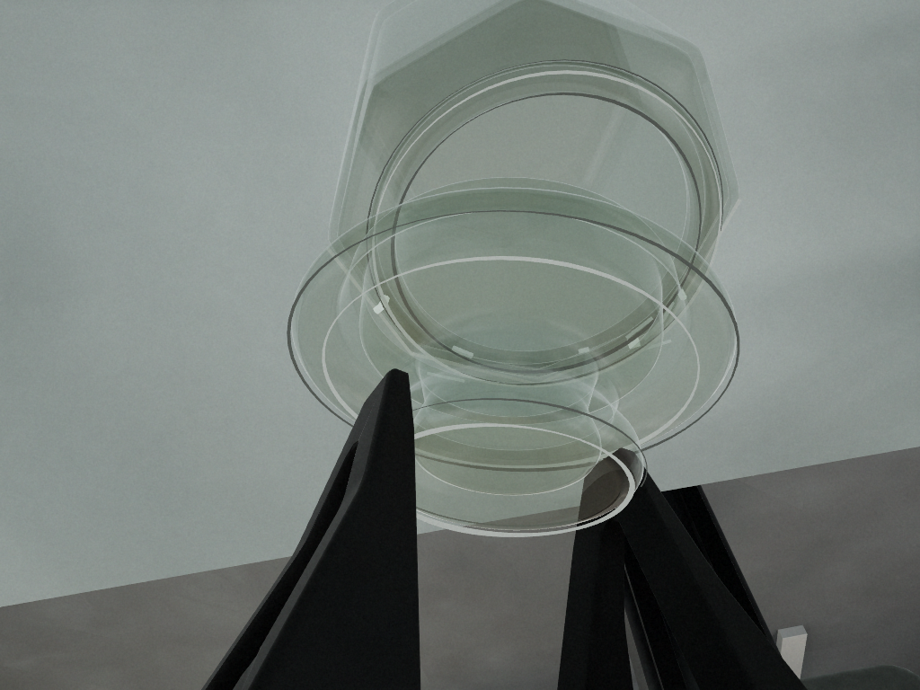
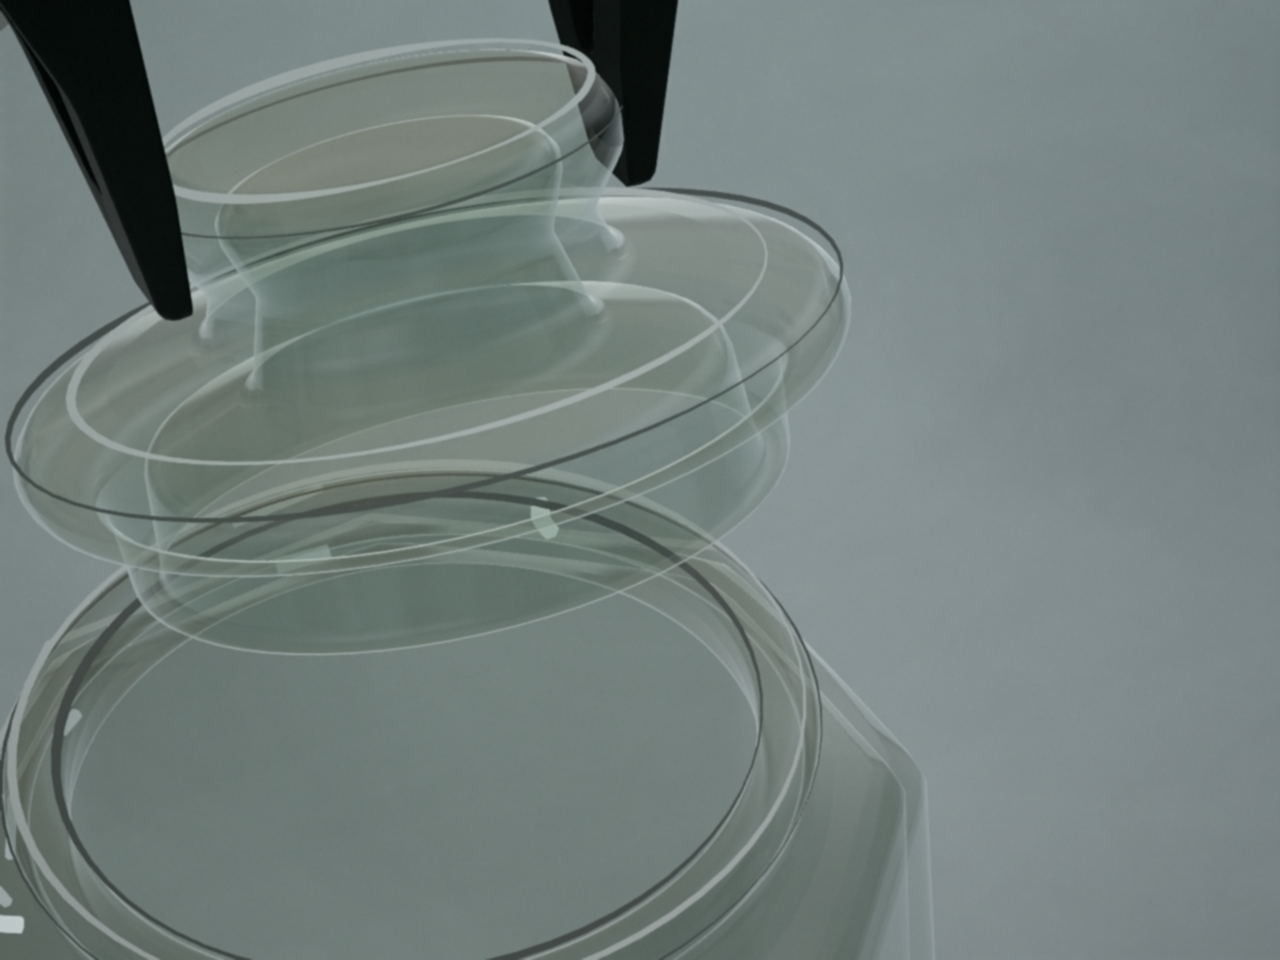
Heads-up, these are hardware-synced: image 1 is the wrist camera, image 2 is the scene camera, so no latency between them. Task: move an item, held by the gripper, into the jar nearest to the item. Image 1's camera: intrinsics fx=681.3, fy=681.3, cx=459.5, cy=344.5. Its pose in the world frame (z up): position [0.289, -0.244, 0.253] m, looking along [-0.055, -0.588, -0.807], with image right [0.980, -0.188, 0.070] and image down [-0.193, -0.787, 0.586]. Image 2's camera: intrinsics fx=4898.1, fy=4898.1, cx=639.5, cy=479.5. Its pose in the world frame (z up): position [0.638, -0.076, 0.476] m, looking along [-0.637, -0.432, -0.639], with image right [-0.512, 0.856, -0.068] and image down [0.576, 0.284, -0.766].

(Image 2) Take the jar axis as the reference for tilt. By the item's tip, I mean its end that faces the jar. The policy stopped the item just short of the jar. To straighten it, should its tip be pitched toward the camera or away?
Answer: Its tip should be pitched away from the camera.
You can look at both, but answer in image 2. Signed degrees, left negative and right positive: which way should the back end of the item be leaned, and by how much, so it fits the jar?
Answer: +6°
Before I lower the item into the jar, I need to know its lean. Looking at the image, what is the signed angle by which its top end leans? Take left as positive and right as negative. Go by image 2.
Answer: 6°
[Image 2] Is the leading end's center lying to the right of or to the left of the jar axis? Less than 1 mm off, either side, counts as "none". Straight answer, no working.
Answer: Right
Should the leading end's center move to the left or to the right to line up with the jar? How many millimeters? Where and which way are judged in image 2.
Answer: 8.8 mm left
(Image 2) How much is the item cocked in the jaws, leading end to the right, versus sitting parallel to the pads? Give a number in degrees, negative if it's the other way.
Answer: 0
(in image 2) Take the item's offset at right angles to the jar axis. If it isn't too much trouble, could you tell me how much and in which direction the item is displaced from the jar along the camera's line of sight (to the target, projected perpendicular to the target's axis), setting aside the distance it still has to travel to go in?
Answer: 9.0 mm away from the camera
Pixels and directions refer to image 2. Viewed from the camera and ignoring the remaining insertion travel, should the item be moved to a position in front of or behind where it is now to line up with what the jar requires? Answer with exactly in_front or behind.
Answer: in_front
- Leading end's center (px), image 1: [510, 299]
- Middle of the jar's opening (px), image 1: [546, 250]
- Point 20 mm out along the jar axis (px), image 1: [560, 289]
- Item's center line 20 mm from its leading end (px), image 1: [507, 368]
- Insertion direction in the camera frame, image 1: [-0.07, -0.59, 0.81]
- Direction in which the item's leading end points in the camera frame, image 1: [0.08, -0.81, 0.58]
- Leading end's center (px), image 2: [463, 515]
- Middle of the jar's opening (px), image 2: [412, 721]
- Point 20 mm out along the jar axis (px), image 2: [394, 591]
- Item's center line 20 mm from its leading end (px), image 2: [425, 354]
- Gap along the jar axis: 22.3 mm
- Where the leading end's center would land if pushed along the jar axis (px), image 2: [480, 660]
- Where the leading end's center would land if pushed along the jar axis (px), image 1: [499, 254]
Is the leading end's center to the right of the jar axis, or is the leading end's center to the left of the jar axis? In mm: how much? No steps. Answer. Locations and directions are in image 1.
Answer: 12.2 mm left
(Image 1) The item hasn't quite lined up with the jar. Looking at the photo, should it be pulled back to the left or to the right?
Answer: It should be pulled back to the right.
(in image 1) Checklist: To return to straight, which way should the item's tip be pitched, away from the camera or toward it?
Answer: The tip should be pitched 15° away from the camera.
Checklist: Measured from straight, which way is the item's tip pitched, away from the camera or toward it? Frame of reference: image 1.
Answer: The tip is pitched 15° toward the camera.
